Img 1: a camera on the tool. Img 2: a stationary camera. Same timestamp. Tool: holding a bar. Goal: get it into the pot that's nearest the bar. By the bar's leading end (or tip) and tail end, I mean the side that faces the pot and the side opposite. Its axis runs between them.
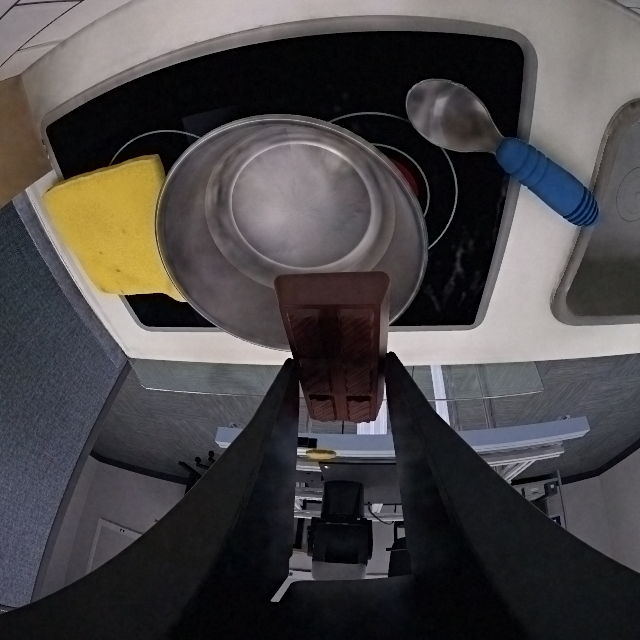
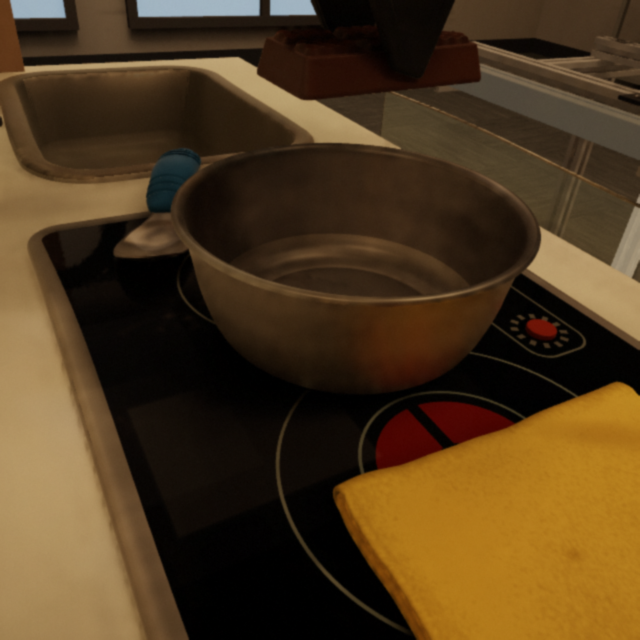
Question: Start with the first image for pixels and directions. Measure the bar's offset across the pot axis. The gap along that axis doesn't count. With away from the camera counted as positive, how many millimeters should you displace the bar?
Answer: -10 mm

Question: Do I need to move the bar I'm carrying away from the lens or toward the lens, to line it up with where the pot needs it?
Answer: I need to move it toward the lens.

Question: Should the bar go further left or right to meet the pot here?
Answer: left
